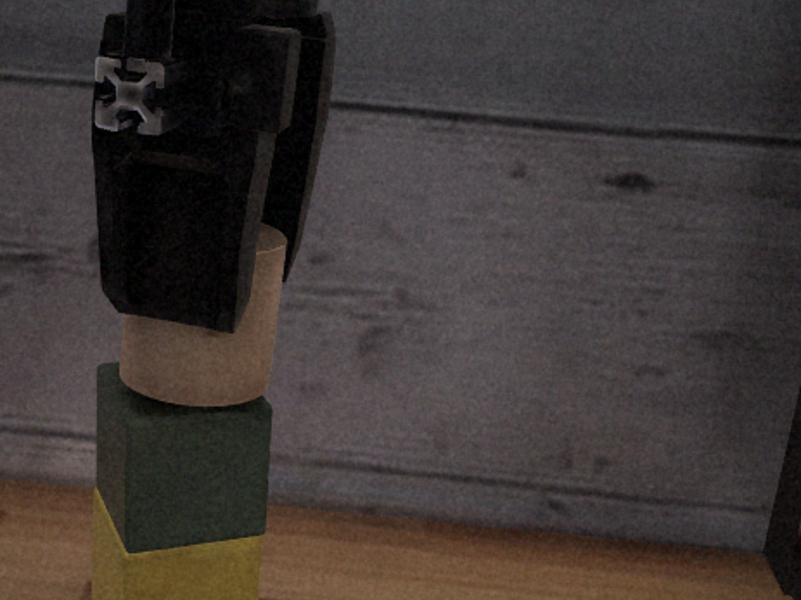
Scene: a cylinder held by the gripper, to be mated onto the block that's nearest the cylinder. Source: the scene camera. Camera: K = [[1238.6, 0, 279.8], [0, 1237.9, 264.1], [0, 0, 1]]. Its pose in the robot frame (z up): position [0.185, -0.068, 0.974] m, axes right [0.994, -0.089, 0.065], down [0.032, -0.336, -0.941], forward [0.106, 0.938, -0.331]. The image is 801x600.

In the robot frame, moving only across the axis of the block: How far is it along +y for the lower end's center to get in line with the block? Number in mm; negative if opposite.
5.1
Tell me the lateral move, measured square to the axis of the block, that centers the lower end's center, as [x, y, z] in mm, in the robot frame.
[-2.0, 5.1, 0.0]
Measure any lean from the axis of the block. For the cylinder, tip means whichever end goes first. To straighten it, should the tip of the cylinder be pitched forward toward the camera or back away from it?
The tip should be pitched back away from the camera.
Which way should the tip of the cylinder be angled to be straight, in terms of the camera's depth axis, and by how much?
Away from the camera, 3°
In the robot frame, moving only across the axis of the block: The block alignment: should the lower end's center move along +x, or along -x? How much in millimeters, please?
-x, 2.0 mm
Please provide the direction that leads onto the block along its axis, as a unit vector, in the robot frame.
[0.00, 0.00, -1.00]
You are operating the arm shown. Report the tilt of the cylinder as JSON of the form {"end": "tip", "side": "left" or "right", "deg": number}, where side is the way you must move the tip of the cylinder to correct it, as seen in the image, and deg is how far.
{"end": "tip", "side": "right", "deg": 3}
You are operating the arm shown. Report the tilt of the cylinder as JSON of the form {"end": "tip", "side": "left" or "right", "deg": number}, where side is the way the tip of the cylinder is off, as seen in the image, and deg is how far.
{"end": "tip", "side": "left", "deg": 3}
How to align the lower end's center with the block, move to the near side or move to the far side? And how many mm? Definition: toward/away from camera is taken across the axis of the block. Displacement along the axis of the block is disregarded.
far side, 5.0 mm
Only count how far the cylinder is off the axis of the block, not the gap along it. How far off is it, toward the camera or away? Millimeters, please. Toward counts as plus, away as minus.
+5.0 mm
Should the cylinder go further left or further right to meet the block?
left
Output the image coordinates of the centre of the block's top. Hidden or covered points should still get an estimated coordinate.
(182, 382)
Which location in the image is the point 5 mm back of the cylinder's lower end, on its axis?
(196, 351)
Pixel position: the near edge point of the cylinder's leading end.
(193, 406)
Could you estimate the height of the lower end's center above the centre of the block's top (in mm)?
3.6 mm
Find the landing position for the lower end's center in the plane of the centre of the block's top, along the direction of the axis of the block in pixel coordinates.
(193, 394)
